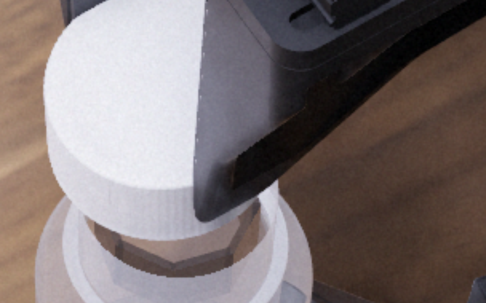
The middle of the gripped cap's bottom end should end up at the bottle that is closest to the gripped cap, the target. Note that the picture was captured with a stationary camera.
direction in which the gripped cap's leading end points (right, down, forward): [0.04, 0.48, 0.88]
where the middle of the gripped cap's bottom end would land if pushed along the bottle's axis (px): (162, 149)
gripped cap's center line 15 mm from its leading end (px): (161, 92)
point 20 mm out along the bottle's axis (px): (181, 132)
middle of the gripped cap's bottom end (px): (163, 138)

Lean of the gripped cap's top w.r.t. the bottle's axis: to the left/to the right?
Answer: left

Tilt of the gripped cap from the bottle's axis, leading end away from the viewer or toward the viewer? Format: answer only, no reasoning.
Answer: away

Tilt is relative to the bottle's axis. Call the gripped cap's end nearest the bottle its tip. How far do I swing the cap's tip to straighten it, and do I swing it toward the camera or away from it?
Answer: 3°, toward the camera

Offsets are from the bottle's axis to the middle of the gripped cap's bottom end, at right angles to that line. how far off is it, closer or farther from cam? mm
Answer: farther, 8.8 mm

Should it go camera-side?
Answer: Yes.
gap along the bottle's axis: 3.5 mm

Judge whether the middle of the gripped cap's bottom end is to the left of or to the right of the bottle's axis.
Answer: left

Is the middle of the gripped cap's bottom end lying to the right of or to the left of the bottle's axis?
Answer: left
